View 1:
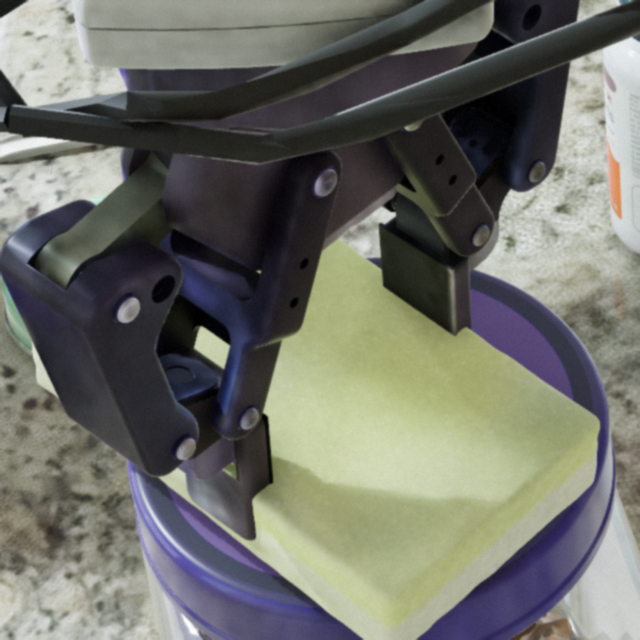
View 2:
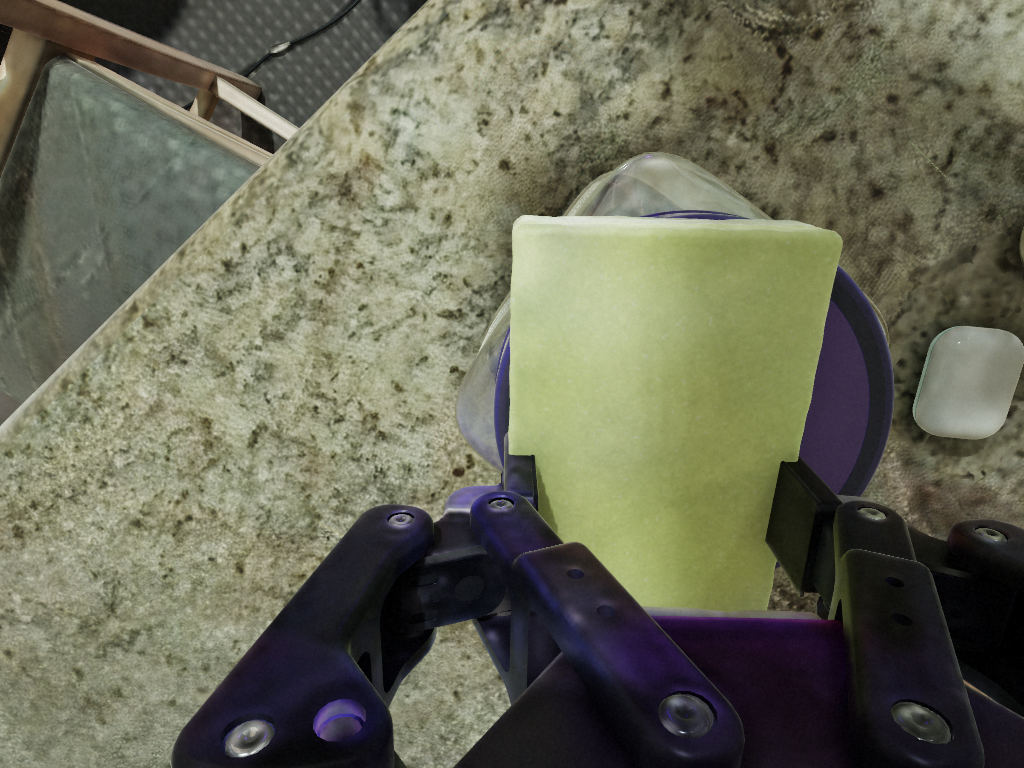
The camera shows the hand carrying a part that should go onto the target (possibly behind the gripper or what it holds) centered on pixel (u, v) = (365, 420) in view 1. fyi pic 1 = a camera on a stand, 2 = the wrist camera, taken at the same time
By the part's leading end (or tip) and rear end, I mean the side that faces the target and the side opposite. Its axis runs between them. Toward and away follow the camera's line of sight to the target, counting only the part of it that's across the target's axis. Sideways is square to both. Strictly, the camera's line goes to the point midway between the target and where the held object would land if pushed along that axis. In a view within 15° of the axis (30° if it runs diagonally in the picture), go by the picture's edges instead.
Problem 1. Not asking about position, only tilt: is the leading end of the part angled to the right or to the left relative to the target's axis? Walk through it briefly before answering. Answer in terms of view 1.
Leading end at (310, 429)
20 mm back along its center line: (308, 372)
If it were straight, that would be at (300, 369)
The difference has a component of 7.7 px to the right
At about 4.48 px/mm, that's 7.7 / 4.48 = 1.7 mm
Its rear end leans asin(1.7 / 20) = 5° that way, so its leading end points to the left
Final answer: Left
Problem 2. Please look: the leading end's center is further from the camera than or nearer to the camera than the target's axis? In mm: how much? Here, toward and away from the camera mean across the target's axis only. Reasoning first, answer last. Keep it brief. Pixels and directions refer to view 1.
View 1: leading end at (310, 429), target at (365, 420)
View 2: leading end at (637, 436), target at (691, 420)
Let g be the gap along the axis, d the offset away from view 1's camera, and s the offset to the right in view 1
s ≈ -12.8 mm
In view 1 it looks -0.1 mm out along the axis: 0.68 g + 0.74 d + 0.01 s = -0.1
In view 2 it looks -14.1 mm across the axis (right is positive): 0.97 d + 0.24 s = -14.1
Solving: g = 12.4 mm, d = -11.4 mm
Final answer: Nearer, 11.4 mm
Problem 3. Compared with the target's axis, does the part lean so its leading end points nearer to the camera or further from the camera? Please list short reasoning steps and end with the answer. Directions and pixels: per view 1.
If it were straight, the part would be seen about 43° from end-on
It's seen about 39° from end-on
Its rear end leans 43 - 39 = 4° nearer to the camera, so its leading end points further from the camera
Final answer: Further
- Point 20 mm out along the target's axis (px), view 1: (356, 362)
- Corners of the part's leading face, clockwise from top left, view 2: (512, 213), (805, 218), (734, 611), (507, 605)
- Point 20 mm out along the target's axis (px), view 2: (709, 446)
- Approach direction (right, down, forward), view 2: [0.05, -0.27, 0.96]
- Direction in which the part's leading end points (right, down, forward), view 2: [0.02, -0.37, 0.93]
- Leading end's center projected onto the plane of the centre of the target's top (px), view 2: (631, 421)
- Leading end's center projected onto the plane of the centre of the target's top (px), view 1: (316, 465)
